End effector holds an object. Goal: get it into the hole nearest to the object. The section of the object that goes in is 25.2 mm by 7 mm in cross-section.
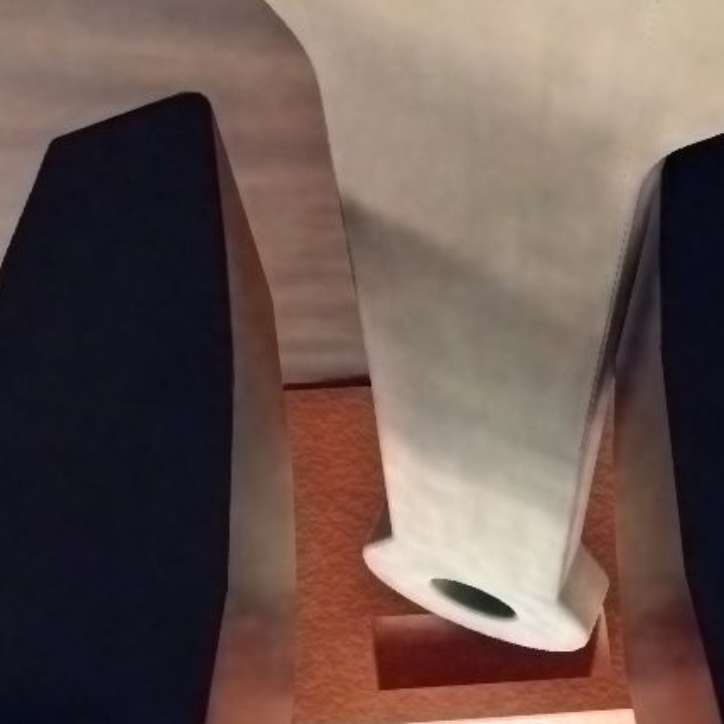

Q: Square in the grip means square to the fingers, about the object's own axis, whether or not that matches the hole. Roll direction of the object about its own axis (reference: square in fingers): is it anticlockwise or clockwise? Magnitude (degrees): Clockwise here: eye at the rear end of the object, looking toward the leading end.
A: 23° clockwise
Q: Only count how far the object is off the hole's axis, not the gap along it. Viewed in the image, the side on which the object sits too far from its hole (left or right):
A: Left
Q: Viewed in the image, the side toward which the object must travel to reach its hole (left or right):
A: Right
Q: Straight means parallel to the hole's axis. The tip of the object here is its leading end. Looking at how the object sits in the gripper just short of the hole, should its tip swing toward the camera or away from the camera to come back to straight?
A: Its tip should swing 12° toward the camera.
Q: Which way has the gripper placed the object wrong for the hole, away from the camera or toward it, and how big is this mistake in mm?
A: Away from the camera, 1.7 mm.
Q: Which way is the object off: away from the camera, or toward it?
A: away
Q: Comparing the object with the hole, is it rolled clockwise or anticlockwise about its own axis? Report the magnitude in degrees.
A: 26° clockwise
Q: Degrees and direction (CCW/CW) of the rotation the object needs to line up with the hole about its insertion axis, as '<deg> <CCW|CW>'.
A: 26 CCW
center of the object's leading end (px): (484, 602)
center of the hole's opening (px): (490, 646)
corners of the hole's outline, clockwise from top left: (370, 617), (603, 603), (612, 675), (373, 690)
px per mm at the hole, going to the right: 8.6
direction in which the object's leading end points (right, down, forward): [-0.01, 0.33, 0.94]
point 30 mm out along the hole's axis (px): (496, 512)
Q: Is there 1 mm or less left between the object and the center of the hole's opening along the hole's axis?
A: no
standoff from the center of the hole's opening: 7.4 mm
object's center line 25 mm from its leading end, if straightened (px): (488, 484)
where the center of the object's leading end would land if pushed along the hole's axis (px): (483, 632)
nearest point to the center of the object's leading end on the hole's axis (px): (491, 617)
